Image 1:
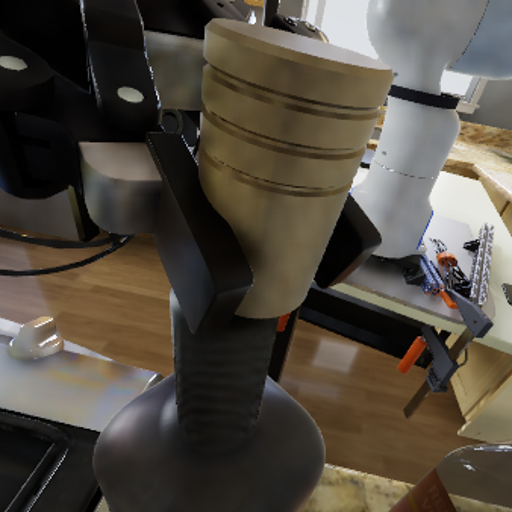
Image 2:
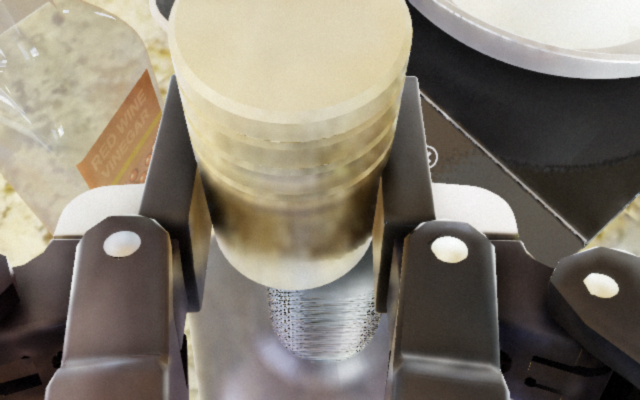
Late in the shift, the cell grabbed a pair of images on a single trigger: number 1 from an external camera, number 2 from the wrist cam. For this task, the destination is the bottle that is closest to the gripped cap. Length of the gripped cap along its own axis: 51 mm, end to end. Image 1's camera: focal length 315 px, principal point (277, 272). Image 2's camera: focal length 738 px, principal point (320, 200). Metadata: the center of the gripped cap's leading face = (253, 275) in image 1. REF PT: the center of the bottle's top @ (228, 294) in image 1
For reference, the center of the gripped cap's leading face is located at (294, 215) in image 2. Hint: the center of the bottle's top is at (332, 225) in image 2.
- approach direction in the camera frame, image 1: [-0.15, 0.80, 0.58]
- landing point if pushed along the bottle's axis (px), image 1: (251, 286)
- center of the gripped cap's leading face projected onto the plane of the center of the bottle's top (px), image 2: (294, 224)
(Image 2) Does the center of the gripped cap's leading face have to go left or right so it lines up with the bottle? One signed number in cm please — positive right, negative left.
0.7
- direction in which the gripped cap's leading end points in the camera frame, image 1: [-0.21, 0.74, 0.64]
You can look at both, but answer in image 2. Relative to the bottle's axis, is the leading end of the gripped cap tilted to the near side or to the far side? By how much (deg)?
near side, 5.7°
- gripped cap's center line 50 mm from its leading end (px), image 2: (290, 25)
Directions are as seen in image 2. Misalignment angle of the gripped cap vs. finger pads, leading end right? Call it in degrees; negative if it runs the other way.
-0.2
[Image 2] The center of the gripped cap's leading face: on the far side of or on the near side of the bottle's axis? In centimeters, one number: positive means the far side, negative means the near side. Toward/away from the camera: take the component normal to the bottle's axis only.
0.0
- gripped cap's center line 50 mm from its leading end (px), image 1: (302, 50)
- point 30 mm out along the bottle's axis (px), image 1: (236, 183)
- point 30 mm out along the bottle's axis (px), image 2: (339, 150)
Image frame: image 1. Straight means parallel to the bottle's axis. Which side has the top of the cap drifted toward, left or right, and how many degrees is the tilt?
Right, 3.2°
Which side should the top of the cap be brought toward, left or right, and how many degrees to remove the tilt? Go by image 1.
Left, 3.2°
